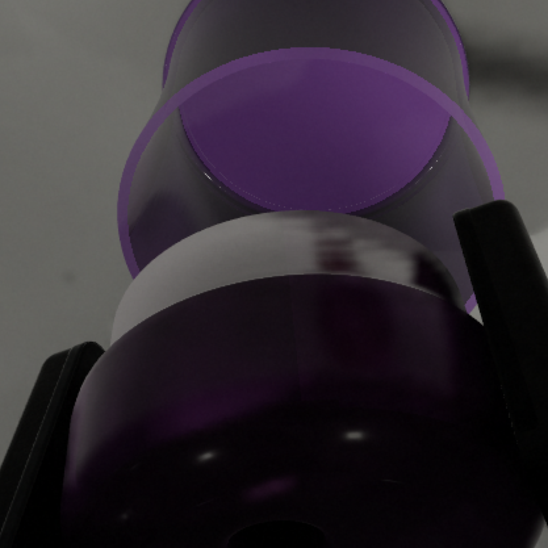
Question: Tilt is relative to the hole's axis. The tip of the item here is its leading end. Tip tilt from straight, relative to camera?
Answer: 11° toward the camera.

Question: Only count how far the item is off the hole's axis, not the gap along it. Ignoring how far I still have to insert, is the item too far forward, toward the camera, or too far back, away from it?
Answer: It's too far back.

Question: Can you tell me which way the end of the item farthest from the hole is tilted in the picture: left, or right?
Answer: Right

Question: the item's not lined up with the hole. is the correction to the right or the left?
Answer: to the right

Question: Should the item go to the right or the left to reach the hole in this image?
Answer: The right

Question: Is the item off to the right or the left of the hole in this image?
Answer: The left
